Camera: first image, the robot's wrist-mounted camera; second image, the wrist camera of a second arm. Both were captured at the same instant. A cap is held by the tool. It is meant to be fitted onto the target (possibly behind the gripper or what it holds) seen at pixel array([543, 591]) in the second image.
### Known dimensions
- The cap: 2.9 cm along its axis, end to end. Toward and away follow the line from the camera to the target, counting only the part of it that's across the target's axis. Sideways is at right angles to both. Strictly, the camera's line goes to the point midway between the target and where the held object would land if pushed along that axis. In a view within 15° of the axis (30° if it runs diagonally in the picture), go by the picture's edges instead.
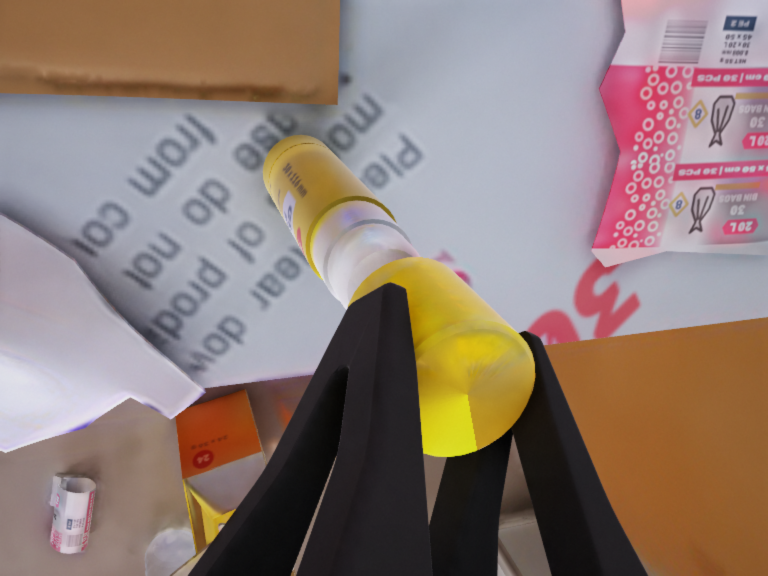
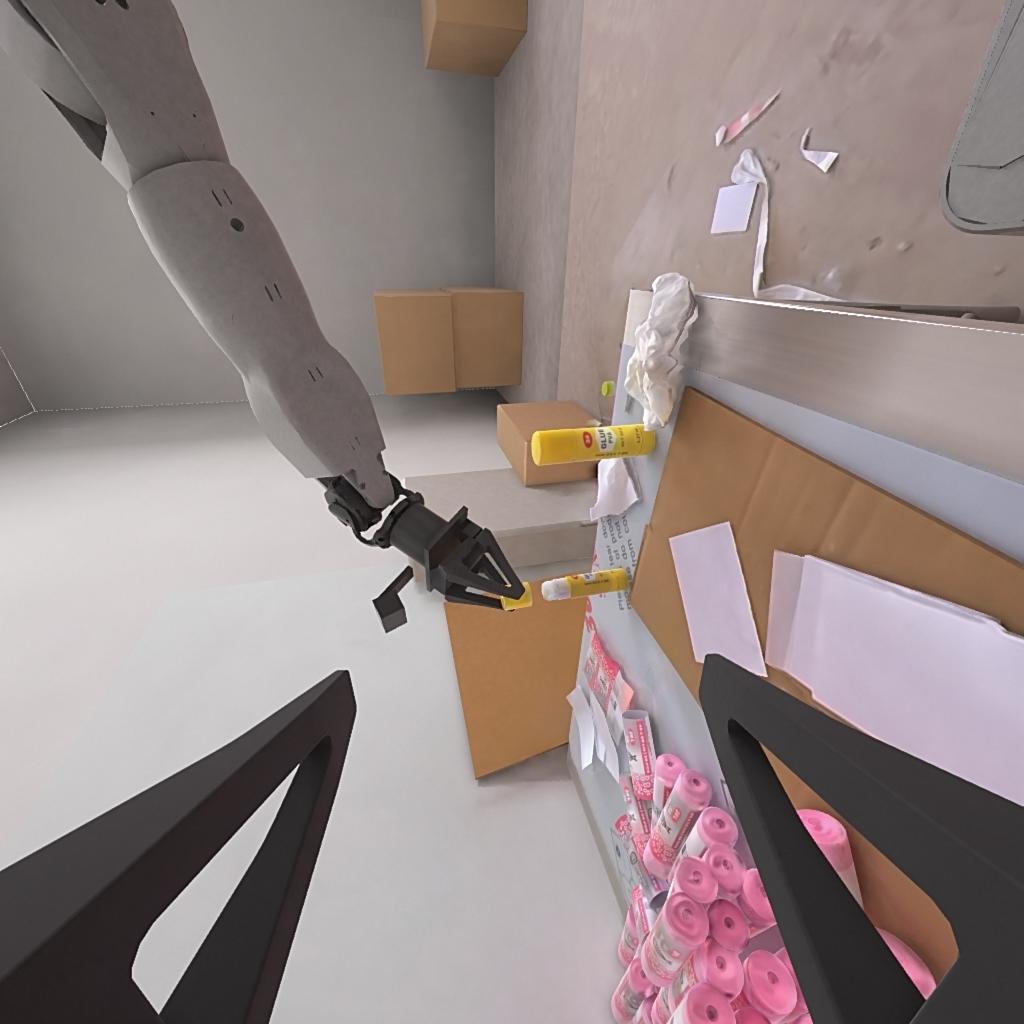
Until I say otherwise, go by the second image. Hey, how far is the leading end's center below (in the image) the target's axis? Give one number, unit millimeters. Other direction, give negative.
0

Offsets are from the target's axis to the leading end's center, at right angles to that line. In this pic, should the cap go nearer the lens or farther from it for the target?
Farther

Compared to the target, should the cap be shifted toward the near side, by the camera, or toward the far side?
Toward the far side, 2 mm.
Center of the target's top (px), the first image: [388, 289]
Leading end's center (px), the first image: [407, 318]
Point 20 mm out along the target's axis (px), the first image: [419, 331]
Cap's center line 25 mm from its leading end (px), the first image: [457, 381]
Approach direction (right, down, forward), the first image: [-0.30, -0.40, 0.87]
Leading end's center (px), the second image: [528, 593]
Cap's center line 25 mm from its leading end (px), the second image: [506, 597]
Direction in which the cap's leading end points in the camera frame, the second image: [0.97, -0.12, 0.23]
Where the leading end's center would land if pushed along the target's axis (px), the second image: [543, 591]
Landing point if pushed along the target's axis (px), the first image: [381, 284]

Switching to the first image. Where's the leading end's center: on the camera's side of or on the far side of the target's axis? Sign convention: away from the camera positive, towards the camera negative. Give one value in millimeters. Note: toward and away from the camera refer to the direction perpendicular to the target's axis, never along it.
-2

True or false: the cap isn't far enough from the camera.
True
